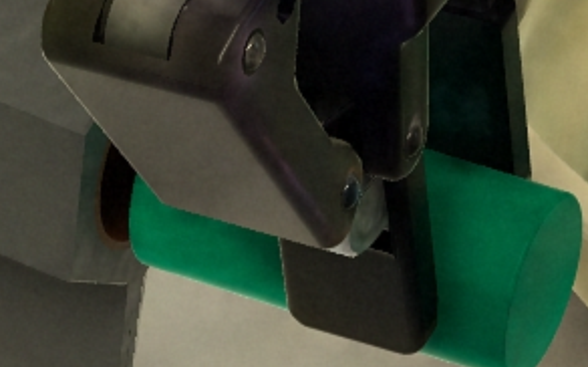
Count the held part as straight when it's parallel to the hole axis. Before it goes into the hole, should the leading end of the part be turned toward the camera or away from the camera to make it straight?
away
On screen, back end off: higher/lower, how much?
Higher, 4°
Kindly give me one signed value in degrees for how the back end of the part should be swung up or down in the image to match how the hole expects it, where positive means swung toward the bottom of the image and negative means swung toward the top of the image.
+4°
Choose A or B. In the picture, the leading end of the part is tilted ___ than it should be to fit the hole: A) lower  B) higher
A
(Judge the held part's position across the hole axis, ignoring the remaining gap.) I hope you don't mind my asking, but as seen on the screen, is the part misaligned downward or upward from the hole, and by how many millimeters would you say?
Downward, 2.8 mm
